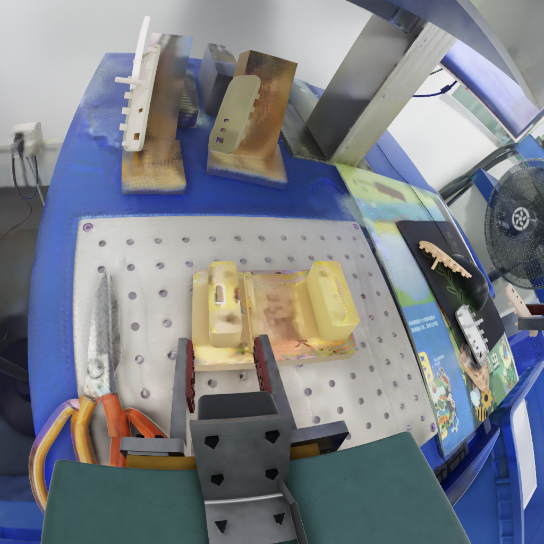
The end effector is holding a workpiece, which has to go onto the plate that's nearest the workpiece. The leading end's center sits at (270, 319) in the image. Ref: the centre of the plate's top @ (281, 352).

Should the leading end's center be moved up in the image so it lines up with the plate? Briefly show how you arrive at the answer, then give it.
Leading end at (270, 319), plate at (281, 352)
Gap along the axis ≈ 20.6 mm
Pushed straight on, it lands at (260, 328)
Its miss has a component of 21.8 px up in the image
Scale that way ≈ 1.2 px/mm
Offset = 21.8 / 1.2 = 18.2 mm
So: no

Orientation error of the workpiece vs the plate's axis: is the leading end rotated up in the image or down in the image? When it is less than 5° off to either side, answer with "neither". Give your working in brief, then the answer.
Leading end at (270, 319)
30 mm back along its center line: (277, 295)
If it were straight, that would be at (287, 303)
The difference has a component of 6.6 px up in the image
At about 1.41 px/mm, that's 6.6 / 1.41 = 4.7 mm
Its rear end leans asin(4.7 / 30) = 9° that way, so its leading end points down in the image
So: down

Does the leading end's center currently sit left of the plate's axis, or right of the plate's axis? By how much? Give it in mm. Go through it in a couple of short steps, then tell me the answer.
Leading end at (270, 319), plate at (281, 352)
Gap along the axis ≈ 20.6 mm
Pushed straight on, it lands at (260, 328)
Its miss has a component of 20.7 px left
Scale that way ≈ 1.19 px/mm
Offset = 20.7 / 1.19 = 17.4 mm
So: left, 17.4 mm

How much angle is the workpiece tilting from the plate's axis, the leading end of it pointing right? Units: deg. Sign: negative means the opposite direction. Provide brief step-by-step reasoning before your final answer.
Leading end at (270, 319)
30 mm back along its center line: (277, 295)
If it were straight, that would be at (287, 303)
The difference has a component of 9.5 px left
At about 1.45 px/mm, that's 9.5 / 1.45 = 6.6 mm
Its rear end leans asin(6.6 / 30) = 13° that way, so its leading end points right
So: 13

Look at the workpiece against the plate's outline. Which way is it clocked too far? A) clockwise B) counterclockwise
A

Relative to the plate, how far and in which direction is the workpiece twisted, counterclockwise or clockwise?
It's twisted 11° clockwise.

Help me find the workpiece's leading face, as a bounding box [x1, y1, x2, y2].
[193, 278, 352, 371]

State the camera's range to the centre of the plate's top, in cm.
22.5 cm

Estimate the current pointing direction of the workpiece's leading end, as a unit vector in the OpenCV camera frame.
[-0.16, 0.64, 0.75]
